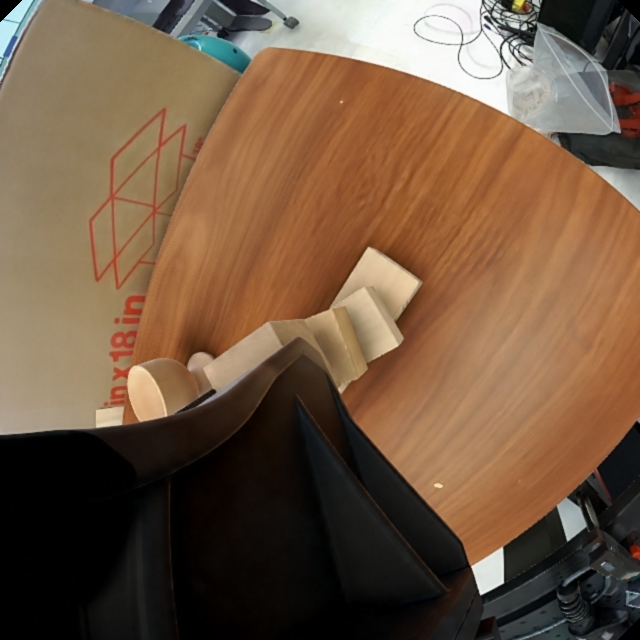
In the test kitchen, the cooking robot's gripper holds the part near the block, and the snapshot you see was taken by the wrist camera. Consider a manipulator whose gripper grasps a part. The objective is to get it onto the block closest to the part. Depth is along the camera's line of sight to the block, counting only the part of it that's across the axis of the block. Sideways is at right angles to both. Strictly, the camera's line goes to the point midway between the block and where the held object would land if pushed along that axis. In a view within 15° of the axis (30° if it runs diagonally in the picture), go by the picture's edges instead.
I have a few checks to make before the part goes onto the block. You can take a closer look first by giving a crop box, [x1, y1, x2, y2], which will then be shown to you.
[200, 240, 400, 440]
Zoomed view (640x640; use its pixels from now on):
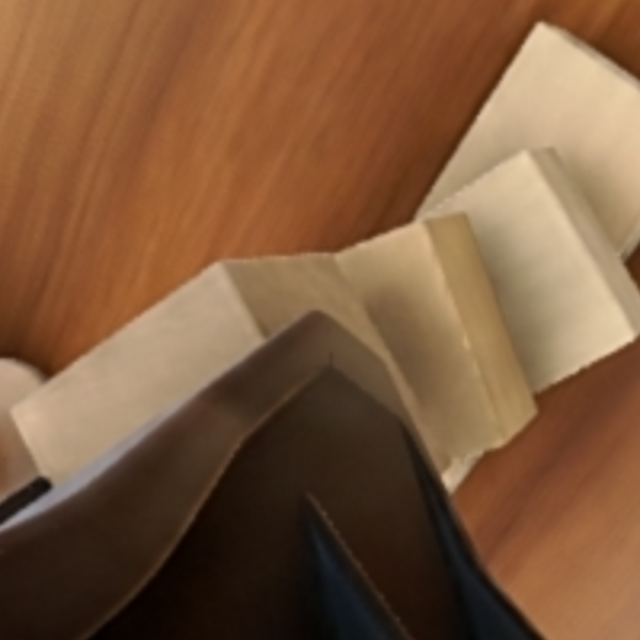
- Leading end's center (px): (292, 417)
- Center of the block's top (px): (363, 366)
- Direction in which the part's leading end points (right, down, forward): [0.30, -0.04, 0.95]
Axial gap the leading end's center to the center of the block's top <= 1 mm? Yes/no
No
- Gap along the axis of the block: 9.0 mm
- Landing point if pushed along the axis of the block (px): (327, 398)
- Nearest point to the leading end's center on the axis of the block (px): (329, 383)
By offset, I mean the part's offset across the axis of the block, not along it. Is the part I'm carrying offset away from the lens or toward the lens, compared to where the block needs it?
It's offset away from the lens.
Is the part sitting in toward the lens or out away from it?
out
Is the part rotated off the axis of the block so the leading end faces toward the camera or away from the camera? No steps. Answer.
Away
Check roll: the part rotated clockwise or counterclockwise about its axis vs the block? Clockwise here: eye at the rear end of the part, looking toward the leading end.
Counterclockwise
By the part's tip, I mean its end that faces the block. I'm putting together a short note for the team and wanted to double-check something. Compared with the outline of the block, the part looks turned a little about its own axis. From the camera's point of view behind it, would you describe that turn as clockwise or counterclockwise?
Counterclockwise
